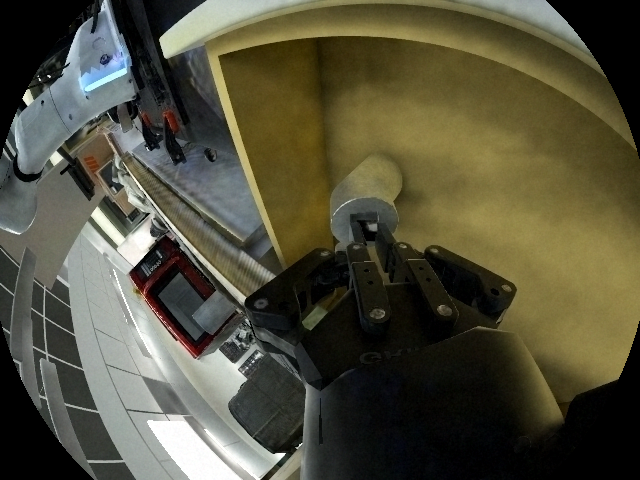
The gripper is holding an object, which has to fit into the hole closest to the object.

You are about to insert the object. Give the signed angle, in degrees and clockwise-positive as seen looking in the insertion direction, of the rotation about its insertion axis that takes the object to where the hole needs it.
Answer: -9°
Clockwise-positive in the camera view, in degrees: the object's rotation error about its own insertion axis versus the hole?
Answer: 9°
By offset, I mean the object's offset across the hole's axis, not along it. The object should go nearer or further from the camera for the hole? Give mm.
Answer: Nearer, 1.8 mm.
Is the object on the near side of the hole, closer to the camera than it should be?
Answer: No
